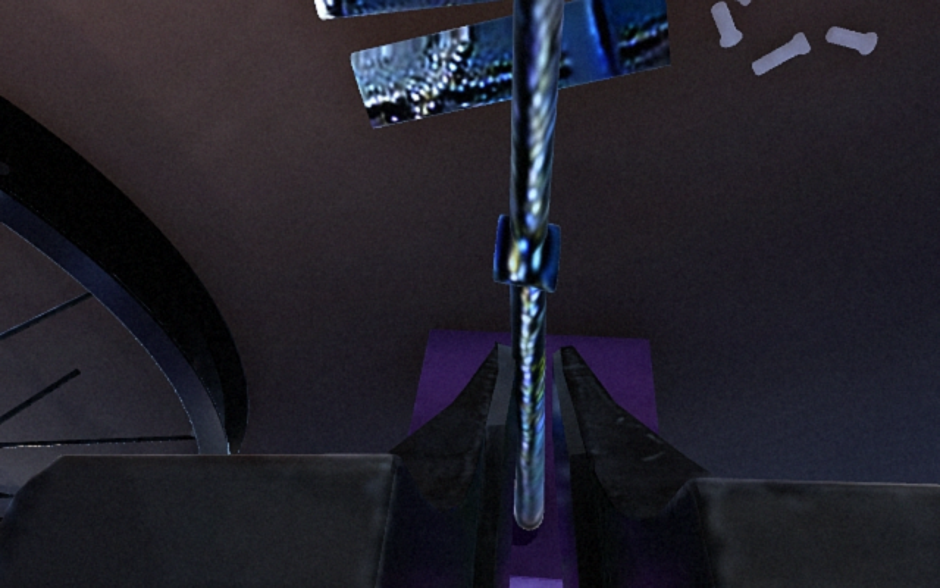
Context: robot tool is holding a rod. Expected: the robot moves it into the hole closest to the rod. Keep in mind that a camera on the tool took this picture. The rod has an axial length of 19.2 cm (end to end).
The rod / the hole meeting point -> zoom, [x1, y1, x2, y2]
[440, 420, 590, 570]
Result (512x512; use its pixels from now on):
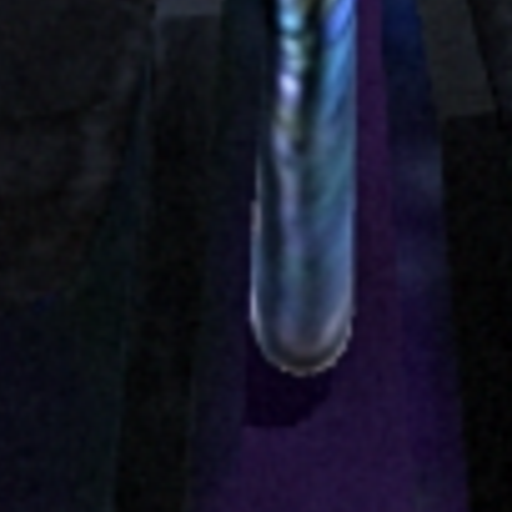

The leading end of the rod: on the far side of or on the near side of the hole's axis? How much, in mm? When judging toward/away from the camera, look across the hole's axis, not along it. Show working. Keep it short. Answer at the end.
Leading end at (301, 320), hole at (267, 354)
Gap along the axis ≈ 2.7 mm
Pushed straight in, it lands at (301, 336)
Its miss has a component of 18.8 px to the far side
Scale that way ≈ 11.89 px/mm
Offset = 18.8 / 11.89 = 1.6 mm
Final answer: Far side, 1.6 mm
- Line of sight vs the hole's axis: 27°
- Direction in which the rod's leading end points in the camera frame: [0.04, 0.71, 0.70]
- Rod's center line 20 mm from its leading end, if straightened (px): (304, 183)
